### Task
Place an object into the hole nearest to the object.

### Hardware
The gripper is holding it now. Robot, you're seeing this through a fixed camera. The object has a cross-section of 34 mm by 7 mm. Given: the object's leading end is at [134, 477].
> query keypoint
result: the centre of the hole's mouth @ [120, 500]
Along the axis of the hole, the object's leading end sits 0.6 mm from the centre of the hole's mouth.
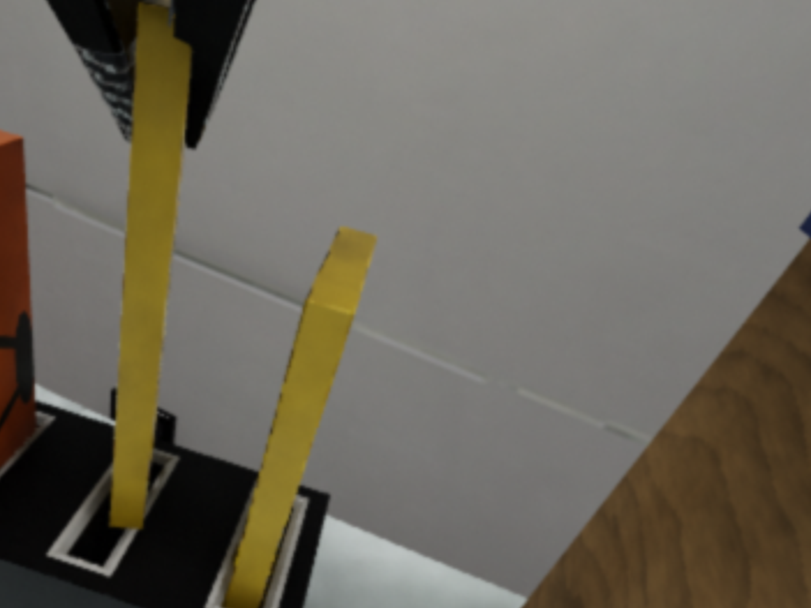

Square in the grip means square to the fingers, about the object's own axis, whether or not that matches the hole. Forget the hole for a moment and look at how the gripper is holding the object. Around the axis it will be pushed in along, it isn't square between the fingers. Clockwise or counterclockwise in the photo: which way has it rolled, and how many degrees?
counterclockwise, 13 degrees
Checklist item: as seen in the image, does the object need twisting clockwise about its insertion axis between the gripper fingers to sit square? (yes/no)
Yes
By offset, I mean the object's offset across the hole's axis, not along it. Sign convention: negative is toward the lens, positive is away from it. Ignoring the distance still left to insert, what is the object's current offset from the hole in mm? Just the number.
7.6
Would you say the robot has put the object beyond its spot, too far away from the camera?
Yes
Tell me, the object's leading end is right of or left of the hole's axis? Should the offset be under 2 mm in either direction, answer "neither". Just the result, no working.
Right
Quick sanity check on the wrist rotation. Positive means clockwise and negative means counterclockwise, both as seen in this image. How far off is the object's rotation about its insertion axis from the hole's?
-17°
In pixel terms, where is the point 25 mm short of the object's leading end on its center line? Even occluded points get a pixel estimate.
[141, 389]
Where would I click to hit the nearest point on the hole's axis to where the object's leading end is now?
[120, 499]
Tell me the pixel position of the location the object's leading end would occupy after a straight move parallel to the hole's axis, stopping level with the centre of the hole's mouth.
[133, 479]
